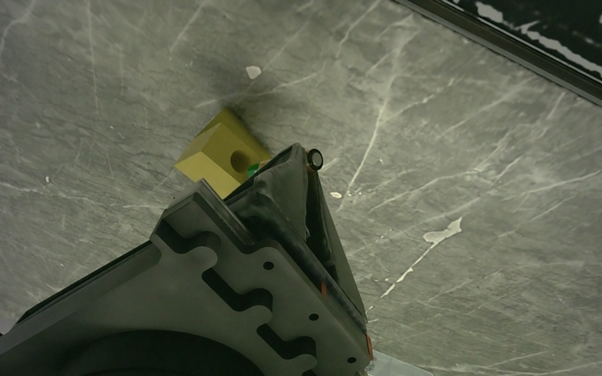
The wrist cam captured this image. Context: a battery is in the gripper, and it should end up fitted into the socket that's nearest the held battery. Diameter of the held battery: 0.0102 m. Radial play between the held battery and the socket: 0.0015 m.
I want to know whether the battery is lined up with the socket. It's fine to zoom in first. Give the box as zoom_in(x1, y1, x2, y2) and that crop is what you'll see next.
zoom_in(190, 130, 290, 230)
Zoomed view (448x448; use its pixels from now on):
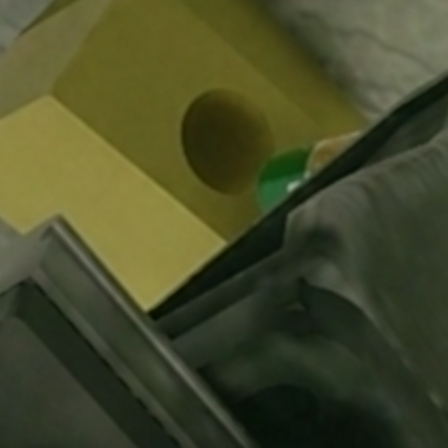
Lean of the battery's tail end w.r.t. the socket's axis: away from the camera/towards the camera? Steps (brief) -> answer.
If it were straight, the battery would be seen about 35° from end-on
It's seen about 42° from end-on
Its tail end leans 42 - 35 = 7° away from the camera, so its leading end points towards the camera
So: away
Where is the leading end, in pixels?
[282, 195]
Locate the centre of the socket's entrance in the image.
[228, 141]
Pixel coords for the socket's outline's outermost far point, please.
[270, 126]
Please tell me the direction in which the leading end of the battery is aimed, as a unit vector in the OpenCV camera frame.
[-0.74, 0.12, 0.66]
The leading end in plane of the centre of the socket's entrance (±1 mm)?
no
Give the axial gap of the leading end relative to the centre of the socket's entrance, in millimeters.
7.7 mm
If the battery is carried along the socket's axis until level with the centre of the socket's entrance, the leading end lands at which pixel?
[247, 208]
